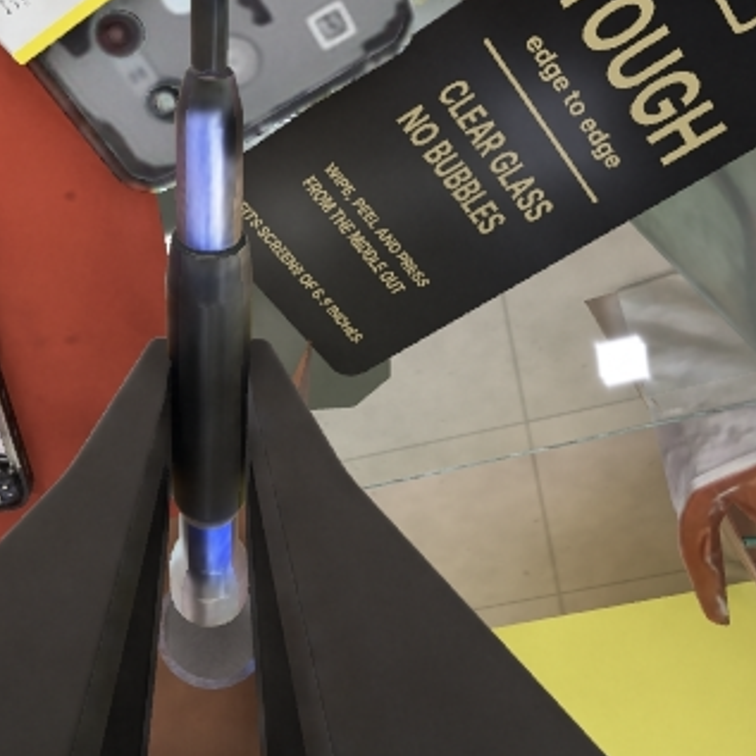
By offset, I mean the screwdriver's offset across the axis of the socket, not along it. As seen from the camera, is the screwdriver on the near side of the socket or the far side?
near
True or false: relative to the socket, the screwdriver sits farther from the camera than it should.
False
